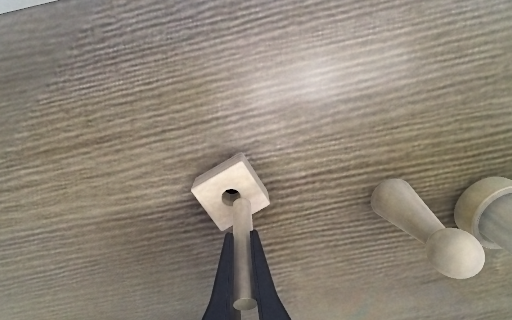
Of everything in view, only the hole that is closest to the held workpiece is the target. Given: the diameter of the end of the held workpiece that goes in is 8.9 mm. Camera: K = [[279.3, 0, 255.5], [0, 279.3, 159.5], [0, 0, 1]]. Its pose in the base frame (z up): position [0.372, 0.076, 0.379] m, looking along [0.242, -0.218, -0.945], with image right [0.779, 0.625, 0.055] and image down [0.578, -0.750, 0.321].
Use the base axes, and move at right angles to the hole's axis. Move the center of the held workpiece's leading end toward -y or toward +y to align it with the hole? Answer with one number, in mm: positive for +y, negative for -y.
-3.0

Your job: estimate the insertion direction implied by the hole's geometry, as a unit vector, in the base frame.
[0.00, 0.00, -1.00]

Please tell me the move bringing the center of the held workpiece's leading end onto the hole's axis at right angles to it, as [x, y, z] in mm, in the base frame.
[-4.4, -3.0, 0.0]

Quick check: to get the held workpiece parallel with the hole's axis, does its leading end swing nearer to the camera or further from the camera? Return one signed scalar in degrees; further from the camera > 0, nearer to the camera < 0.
18.4

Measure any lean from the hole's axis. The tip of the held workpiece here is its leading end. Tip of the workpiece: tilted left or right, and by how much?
Left by 2.0°

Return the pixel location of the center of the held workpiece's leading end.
(241, 203)

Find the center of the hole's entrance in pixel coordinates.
(231, 198)

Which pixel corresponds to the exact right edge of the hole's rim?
(241, 198)

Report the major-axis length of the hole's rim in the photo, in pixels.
19

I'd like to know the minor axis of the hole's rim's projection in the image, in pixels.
17

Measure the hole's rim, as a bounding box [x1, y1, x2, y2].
[221, 189, 240, 206]

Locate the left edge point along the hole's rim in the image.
(221, 198)

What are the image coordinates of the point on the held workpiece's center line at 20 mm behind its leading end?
(243, 237)

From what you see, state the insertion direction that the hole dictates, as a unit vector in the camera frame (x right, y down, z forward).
[-0.06, -0.32, 0.95]

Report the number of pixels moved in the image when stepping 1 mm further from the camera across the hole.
1.8

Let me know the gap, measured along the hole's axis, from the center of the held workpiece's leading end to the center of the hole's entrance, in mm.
5.4

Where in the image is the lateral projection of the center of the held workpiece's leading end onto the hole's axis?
(231, 203)

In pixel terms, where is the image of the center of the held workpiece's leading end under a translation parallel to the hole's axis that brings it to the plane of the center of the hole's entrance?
(241, 198)
